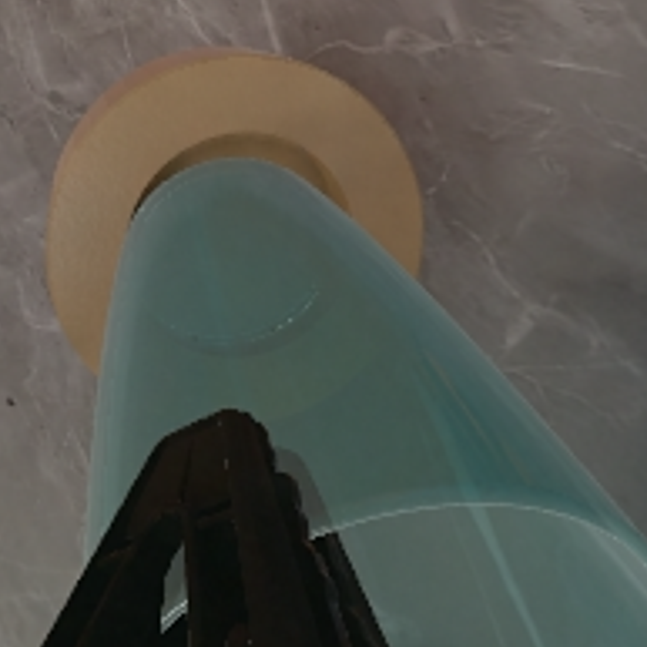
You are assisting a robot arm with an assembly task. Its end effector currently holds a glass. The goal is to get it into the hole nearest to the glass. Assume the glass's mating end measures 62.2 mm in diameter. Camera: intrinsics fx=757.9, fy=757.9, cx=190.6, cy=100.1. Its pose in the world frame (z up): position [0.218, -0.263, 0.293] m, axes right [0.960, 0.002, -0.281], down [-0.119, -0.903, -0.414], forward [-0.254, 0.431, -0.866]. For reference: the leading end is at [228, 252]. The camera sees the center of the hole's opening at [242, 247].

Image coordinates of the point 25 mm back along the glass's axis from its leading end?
[247, 308]
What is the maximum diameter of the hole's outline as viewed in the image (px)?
234
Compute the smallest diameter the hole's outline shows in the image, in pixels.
218
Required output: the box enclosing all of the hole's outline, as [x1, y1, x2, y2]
[125, 132, 354, 356]
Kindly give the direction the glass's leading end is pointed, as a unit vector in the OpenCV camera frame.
[-0.14, -0.35, 0.93]
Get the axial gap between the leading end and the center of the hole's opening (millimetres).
8.1
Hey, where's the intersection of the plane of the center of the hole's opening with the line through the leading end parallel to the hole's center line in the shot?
[222, 242]
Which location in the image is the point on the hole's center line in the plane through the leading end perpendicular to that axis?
[249, 257]
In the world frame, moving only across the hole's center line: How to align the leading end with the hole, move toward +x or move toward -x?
+x
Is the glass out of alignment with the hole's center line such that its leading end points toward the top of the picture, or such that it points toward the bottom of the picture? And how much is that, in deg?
12 degrees up
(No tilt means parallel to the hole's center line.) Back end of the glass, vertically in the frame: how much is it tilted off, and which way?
12°, down
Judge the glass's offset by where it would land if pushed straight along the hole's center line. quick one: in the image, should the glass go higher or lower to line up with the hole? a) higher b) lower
b
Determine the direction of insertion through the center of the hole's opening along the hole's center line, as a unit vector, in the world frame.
[-0.38, 0.54, -0.75]
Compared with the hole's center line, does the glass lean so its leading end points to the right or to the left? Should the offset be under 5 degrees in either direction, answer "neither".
neither
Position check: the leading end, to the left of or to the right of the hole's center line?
left
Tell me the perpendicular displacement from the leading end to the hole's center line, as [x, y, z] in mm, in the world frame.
[5.0, -0.9, -3.2]
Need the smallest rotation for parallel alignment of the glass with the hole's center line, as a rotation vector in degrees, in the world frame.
[-11, -1, 5]
